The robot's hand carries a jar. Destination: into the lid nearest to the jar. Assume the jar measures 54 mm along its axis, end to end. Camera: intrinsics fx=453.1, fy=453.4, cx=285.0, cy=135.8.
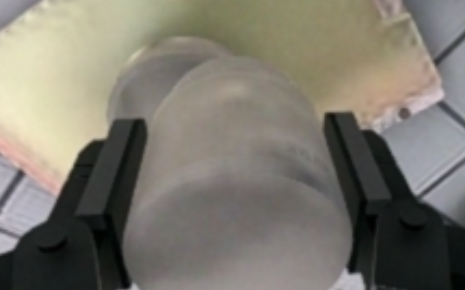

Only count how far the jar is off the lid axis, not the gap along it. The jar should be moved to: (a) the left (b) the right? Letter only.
a
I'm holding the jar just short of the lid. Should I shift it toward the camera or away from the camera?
I should shift it away from the camera.
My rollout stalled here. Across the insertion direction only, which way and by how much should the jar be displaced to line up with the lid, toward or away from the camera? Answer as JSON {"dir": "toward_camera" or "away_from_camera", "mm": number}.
{"dir": "away_from_camera", "mm": 3.9}
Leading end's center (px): (236, 120)
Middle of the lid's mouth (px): (187, 124)
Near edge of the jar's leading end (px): (242, 56)
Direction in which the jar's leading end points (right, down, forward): [-0.10, -0.56, 0.82]
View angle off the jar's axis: 32°
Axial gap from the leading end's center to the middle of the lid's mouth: 2.3 mm
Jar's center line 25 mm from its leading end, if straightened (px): (238, 172)
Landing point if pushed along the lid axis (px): (236, 116)
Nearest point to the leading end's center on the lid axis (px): (186, 128)
